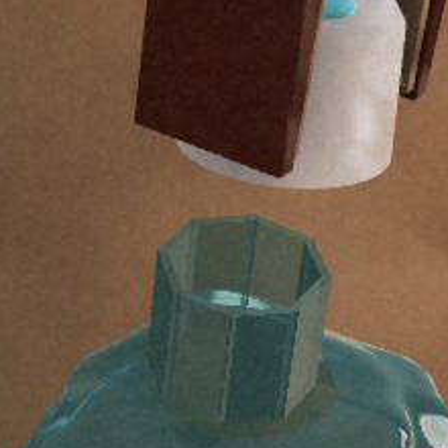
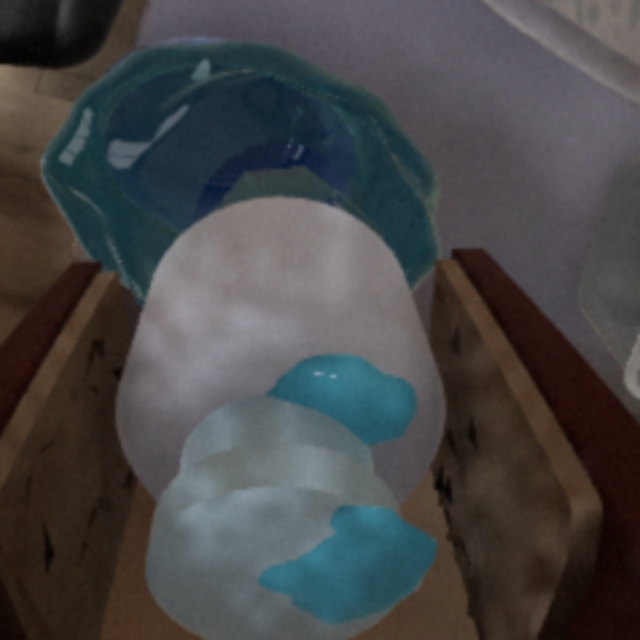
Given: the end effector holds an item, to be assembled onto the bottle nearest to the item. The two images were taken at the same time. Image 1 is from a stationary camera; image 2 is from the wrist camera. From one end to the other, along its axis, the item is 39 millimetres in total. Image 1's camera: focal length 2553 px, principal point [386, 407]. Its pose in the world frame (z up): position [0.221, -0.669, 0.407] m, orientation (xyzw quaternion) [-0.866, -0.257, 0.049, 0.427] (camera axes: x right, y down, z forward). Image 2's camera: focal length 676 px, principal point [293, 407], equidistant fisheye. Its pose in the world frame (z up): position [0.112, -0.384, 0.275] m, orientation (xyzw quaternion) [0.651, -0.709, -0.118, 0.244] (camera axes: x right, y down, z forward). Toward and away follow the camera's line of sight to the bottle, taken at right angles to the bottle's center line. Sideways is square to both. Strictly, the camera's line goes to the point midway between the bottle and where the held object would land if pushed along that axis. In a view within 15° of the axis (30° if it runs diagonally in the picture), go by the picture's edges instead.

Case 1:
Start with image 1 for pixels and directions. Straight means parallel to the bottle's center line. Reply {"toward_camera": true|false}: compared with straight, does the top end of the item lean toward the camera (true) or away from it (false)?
{"toward_camera": false}

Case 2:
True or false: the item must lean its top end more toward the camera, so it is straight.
True

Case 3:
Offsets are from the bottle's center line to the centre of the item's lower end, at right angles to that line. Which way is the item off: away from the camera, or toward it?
away

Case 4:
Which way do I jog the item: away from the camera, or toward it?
toward

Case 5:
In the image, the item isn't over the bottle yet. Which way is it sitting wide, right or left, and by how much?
Right, 3.5 mm

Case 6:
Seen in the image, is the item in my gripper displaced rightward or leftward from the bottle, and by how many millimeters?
Rightward, 3.5 mm
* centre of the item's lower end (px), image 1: [283, 145]
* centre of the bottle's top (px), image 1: [244, 264]
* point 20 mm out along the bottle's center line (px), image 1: [258, 151]
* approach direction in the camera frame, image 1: [-0.13, 0.76, 0.63]
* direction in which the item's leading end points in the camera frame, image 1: [-0.11, 0.88, 0.46]
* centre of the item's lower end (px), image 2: [279, 322]
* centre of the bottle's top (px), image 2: [304, 274]
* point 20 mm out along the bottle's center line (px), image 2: [341, 327]
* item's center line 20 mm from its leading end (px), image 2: [281, 430]
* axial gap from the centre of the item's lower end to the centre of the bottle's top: 1.76 cm
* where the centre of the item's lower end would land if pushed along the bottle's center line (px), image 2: [257, 276]
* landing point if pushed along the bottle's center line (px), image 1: [270, 244]

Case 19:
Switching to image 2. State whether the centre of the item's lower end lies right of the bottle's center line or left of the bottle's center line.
left

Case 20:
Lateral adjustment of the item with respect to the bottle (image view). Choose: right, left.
Right
